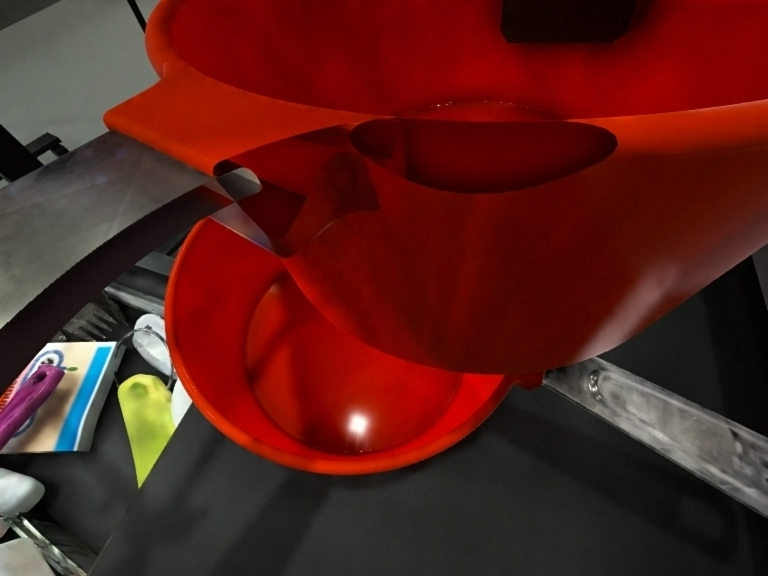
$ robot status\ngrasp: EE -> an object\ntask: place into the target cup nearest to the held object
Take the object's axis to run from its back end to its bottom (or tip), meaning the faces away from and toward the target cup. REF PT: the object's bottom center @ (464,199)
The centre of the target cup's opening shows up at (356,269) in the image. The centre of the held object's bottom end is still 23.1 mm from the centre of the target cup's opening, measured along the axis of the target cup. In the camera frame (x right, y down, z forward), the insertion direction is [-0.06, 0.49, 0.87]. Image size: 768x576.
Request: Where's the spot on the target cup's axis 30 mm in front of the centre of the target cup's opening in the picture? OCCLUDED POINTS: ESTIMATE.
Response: (353,173)

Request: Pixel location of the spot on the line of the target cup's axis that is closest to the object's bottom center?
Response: (354,202)

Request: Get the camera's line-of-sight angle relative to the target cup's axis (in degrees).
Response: 32.4°

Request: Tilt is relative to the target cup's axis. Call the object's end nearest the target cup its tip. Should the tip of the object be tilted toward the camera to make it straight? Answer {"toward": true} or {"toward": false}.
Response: {"toward": false}

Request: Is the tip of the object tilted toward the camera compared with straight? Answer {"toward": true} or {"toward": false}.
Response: {"toward": true}

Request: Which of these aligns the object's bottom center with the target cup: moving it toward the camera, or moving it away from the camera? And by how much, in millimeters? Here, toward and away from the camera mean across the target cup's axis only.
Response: Toward, 5.6 mm

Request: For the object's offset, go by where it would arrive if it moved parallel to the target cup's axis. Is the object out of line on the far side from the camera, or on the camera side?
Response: On the far side from the camera, 5.6 mm.

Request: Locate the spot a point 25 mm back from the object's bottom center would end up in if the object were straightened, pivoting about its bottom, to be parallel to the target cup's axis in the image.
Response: (519,54)

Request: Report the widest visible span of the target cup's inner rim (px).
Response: 350 px

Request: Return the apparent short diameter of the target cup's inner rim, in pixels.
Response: 304 px

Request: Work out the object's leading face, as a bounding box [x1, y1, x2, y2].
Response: [284, 106, 679, 378]

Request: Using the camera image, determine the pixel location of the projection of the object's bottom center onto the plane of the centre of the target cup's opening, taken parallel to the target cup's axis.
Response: (439,265)

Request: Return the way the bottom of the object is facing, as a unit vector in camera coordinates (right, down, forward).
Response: [0.10, 0.57, 0.82]

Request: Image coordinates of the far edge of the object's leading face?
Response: (470,105)

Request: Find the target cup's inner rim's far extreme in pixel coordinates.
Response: (384,157)
